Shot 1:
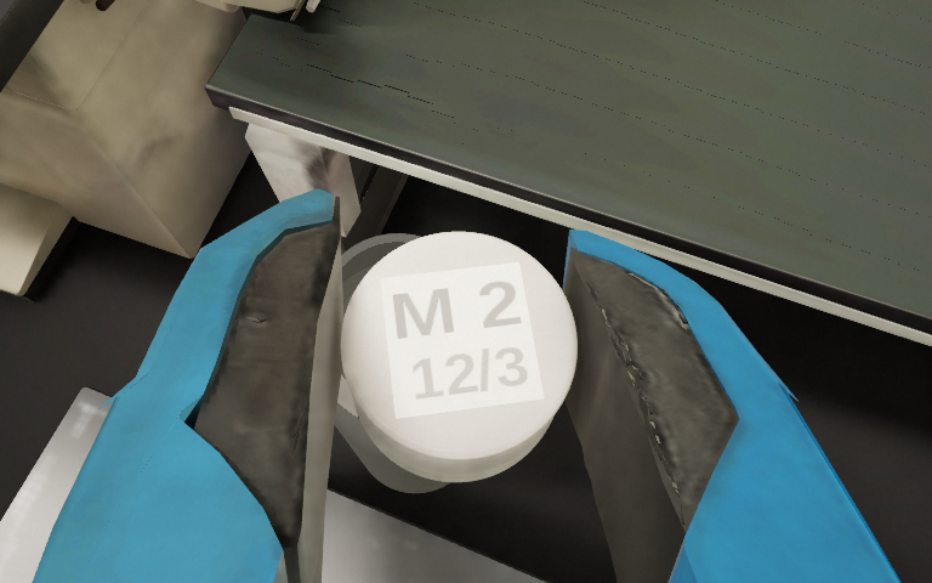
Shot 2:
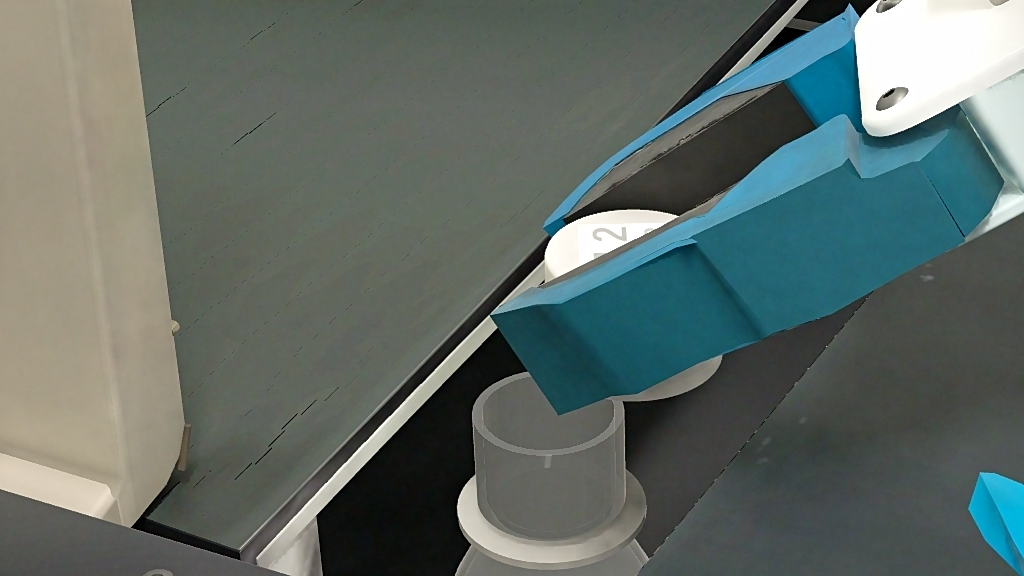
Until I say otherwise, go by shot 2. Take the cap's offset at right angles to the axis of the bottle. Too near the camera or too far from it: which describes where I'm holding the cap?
Too far from it.

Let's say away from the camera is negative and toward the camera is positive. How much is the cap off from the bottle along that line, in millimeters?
-10.4 mm

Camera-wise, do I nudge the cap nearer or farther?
nearer

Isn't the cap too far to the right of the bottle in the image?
Yes

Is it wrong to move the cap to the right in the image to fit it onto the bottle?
Yes
